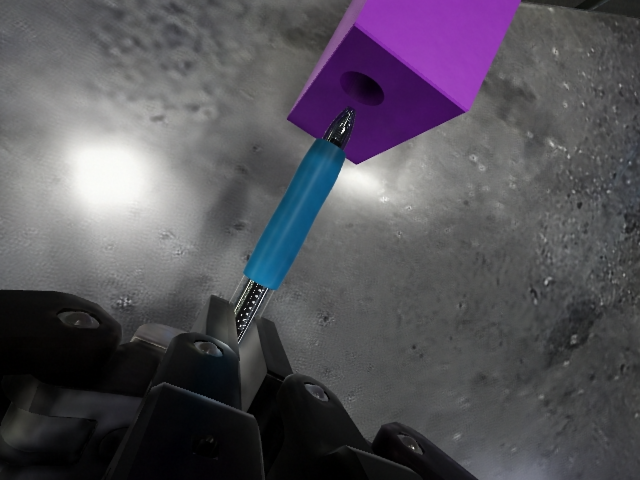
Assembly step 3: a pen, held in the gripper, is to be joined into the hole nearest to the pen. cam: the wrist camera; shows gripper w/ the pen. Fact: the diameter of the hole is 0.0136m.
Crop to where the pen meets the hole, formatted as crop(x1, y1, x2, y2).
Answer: crop(260, 50, 460, 250)
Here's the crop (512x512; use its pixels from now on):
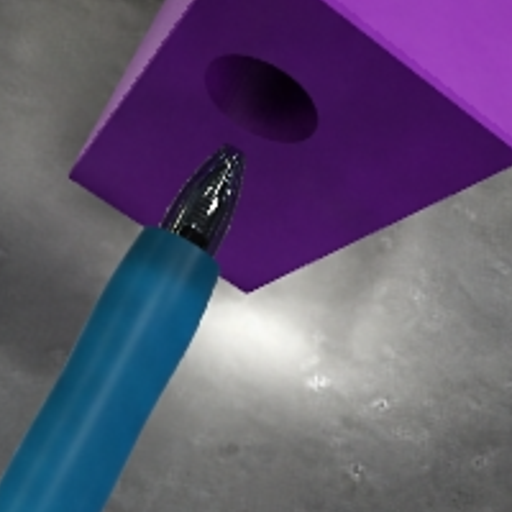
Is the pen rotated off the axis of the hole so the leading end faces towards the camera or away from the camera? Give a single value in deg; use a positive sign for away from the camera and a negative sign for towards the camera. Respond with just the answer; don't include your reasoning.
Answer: -7
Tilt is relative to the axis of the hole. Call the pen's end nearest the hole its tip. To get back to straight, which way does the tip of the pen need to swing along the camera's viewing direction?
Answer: Away from the camera
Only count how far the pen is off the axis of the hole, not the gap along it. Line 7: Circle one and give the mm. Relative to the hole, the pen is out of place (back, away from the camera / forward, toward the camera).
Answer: Back, away from the camera, 1.6 mm
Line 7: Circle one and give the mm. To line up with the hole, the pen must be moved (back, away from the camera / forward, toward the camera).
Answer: Forward, toward the camera, 1.6 mm
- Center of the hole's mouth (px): [260, 100]
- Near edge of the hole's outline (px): [277, 67]
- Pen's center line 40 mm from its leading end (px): [63, 476]
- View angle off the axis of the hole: 59 degrees
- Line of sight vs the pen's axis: 69 degrees
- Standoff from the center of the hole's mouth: 5.8 mm
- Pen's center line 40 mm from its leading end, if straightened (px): [64, 474]
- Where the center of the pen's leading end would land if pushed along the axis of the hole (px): [257, 108]
